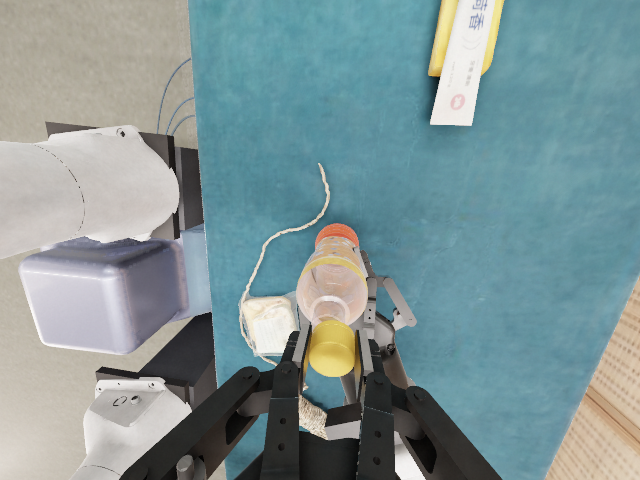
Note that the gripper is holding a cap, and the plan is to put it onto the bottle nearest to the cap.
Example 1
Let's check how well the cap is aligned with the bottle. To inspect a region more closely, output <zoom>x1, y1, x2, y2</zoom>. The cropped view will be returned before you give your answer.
<zoom>280, 280, 380, 380</zoom>
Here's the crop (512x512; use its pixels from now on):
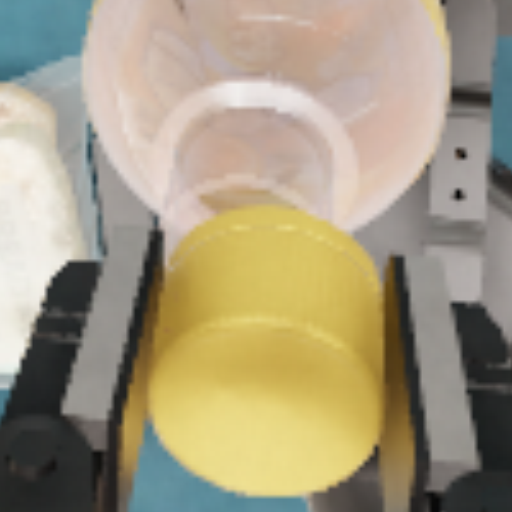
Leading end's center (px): (271, 295)
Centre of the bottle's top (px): (244, 254)
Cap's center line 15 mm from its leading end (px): (265, 381)
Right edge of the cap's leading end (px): (381, 307)
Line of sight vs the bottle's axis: 37 degrees
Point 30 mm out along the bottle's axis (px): (229, 416)
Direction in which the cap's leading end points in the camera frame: [0.10, -0.36, 0.93]
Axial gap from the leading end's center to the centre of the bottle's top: 3 mm
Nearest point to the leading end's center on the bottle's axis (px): (243, 267)
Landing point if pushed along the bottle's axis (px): (272, 281)
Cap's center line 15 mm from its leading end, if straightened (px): (267, 373)

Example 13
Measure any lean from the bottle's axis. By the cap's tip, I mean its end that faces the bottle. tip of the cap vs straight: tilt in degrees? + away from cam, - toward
-5°

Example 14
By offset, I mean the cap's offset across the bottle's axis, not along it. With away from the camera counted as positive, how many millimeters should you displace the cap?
-4 mm

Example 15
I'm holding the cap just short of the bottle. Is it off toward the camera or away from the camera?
It's off away from the camera.
